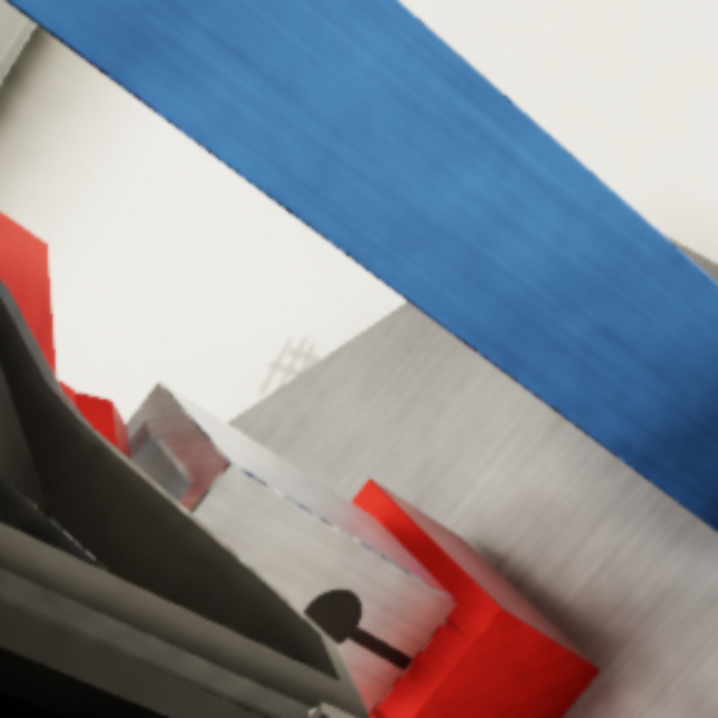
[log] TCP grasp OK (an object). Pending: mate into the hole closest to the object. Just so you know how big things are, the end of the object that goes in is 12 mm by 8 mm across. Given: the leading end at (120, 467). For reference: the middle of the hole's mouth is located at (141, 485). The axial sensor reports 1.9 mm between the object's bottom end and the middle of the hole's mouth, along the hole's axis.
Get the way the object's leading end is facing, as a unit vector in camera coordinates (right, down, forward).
[0.75, 0.52, 0.41]

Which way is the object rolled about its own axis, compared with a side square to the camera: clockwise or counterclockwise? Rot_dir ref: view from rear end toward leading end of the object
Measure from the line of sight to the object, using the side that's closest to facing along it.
clockwise

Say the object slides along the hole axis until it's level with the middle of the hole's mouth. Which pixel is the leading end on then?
(131, 474)

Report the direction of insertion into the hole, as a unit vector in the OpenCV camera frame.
[0.73, 0.49, 0.48]

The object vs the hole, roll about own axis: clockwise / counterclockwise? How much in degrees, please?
20° clockwise

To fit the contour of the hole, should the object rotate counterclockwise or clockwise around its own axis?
counterclockwise

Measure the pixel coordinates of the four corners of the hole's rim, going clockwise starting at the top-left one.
(145, 424), (190, 481), (137, 548), (95, 488)

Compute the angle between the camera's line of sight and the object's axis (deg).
60

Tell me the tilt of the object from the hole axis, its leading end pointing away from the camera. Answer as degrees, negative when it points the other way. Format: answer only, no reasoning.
-5

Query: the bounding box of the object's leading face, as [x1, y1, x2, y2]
[102, 422, 139, 513]

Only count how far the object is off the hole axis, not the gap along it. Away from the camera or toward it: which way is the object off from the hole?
away

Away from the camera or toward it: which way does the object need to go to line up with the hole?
toward
